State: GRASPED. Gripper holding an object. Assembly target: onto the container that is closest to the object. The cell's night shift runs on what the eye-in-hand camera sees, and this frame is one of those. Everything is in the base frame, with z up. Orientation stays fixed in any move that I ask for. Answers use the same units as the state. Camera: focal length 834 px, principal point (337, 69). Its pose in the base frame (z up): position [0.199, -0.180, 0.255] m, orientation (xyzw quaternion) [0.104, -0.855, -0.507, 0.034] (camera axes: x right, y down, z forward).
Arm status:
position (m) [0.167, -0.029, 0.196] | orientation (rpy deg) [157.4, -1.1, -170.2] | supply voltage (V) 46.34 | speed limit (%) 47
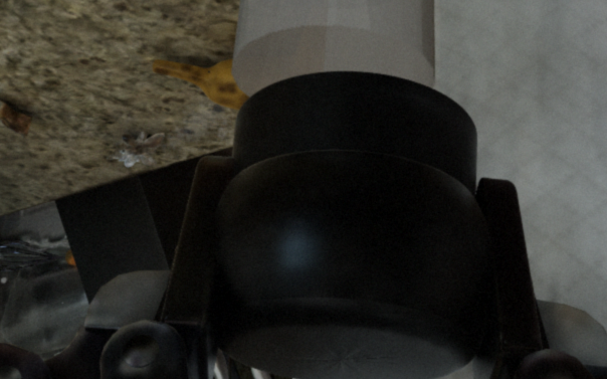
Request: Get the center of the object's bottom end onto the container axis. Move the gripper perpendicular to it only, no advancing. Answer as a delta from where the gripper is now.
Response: [0.005, 0.001, 0.000]
